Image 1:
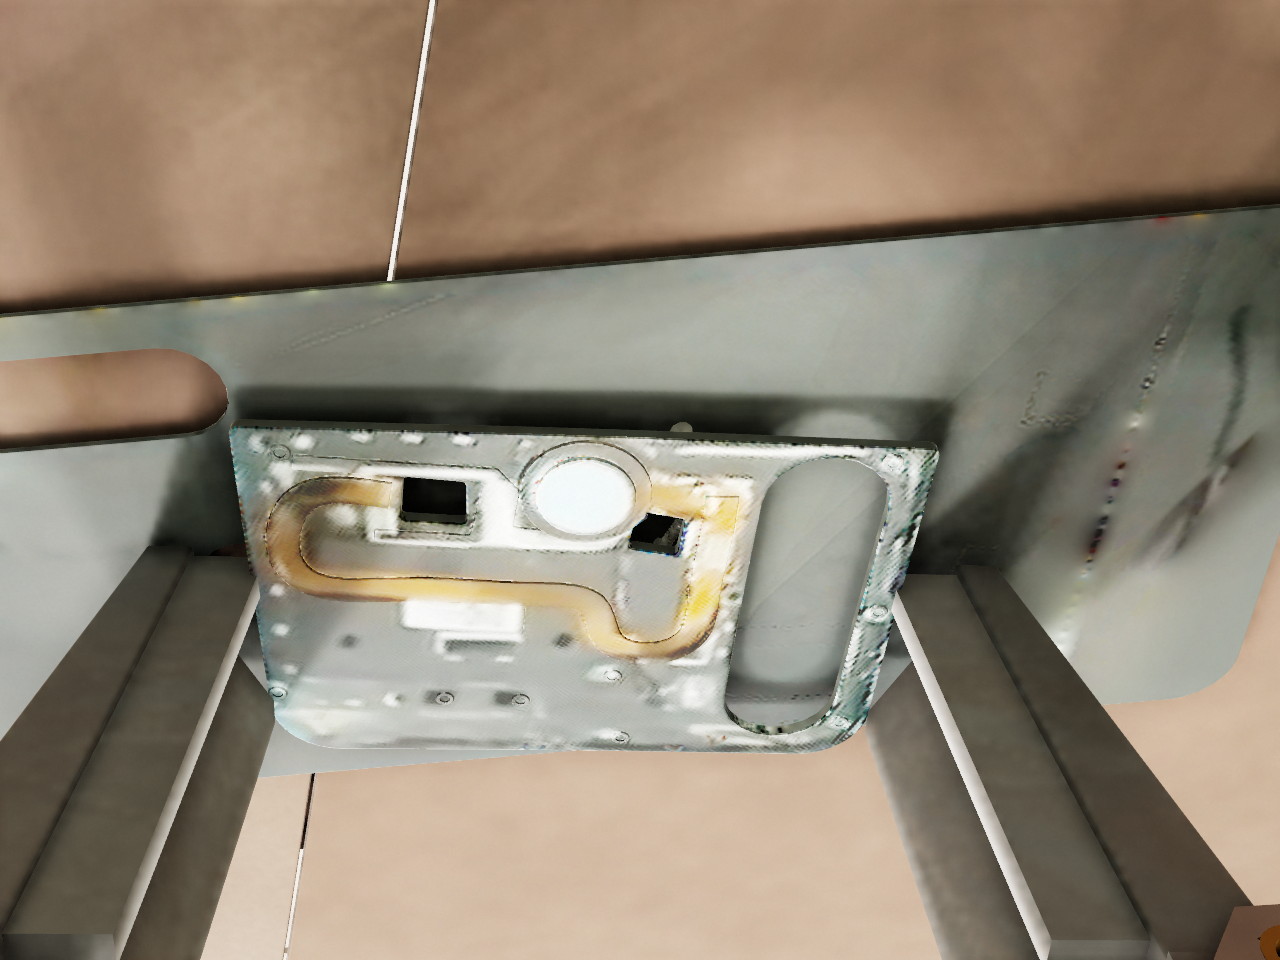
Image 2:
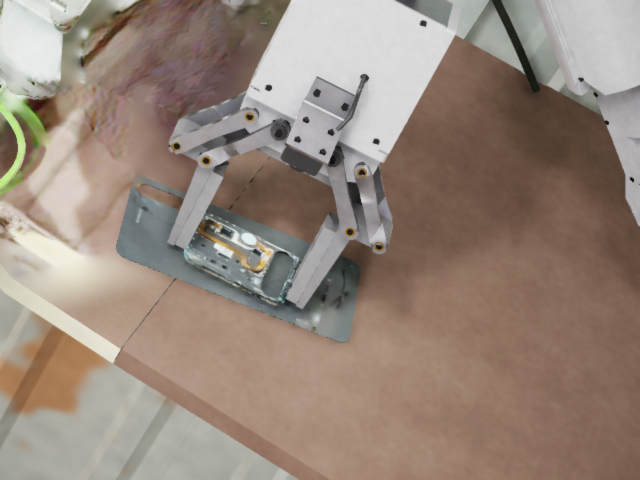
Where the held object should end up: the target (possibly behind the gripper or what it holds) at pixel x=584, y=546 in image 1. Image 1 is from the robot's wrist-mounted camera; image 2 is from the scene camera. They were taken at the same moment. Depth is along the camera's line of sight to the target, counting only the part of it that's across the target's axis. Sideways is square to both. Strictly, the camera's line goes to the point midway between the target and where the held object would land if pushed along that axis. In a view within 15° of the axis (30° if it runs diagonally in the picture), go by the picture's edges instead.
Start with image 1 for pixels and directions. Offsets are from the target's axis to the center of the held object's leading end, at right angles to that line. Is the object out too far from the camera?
Yes

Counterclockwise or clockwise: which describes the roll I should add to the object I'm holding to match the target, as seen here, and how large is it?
Counterclockwise, 8°.
